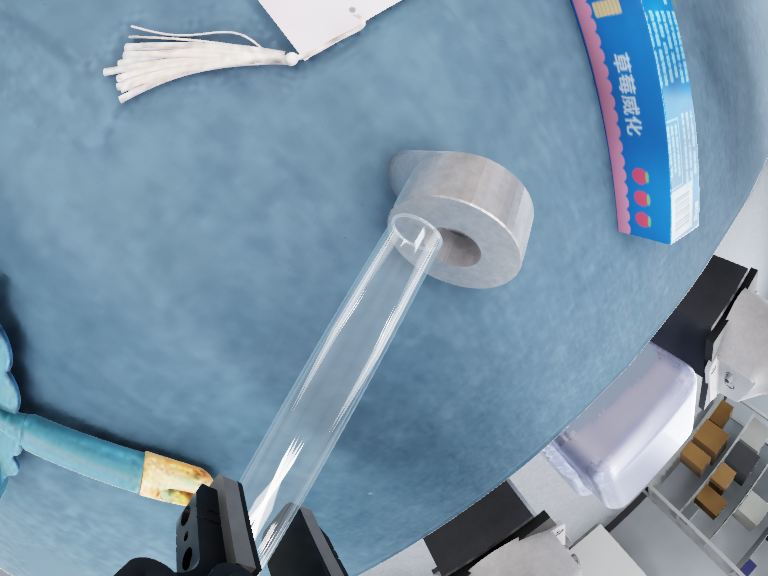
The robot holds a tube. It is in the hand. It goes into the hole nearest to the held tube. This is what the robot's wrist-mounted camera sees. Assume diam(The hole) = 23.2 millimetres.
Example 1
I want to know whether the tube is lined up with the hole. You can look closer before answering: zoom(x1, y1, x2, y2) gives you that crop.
zoom(310, 60, 670, 420)
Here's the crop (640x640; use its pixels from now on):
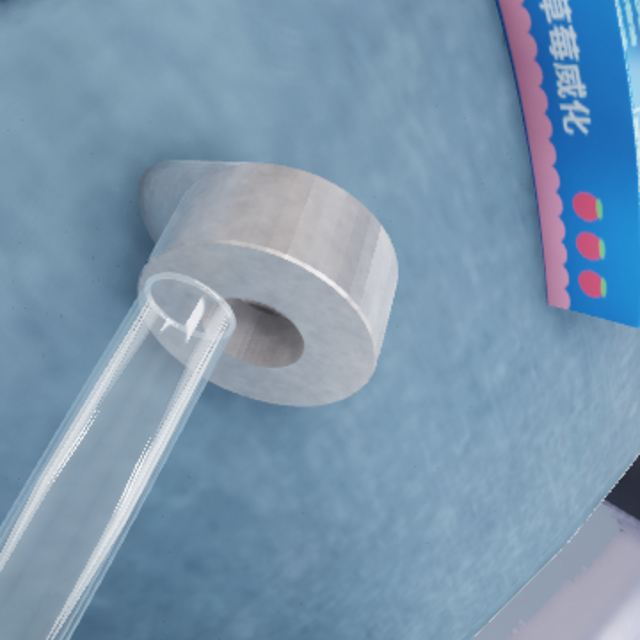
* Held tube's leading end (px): [190, 305]
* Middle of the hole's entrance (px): [252, 334]
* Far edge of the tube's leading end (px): [183, 327]
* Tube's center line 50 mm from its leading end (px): [68, 523]
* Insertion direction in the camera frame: [0.40, -0.82, 0.41]
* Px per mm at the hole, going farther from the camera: 2.6
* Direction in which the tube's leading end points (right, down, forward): [0.46, -0.82, 0.33]
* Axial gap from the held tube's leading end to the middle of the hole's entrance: 5.0 mm
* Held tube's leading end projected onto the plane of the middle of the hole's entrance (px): [199, 287]
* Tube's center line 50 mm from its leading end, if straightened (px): [83, 526]

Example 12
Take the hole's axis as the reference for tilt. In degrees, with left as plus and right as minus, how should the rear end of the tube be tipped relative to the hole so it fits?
-3°

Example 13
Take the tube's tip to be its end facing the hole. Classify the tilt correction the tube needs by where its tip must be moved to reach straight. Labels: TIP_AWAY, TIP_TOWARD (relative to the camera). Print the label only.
TIP_AWAY

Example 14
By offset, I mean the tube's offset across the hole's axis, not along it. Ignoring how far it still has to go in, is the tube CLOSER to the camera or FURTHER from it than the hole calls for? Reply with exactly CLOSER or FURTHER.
CLOSER
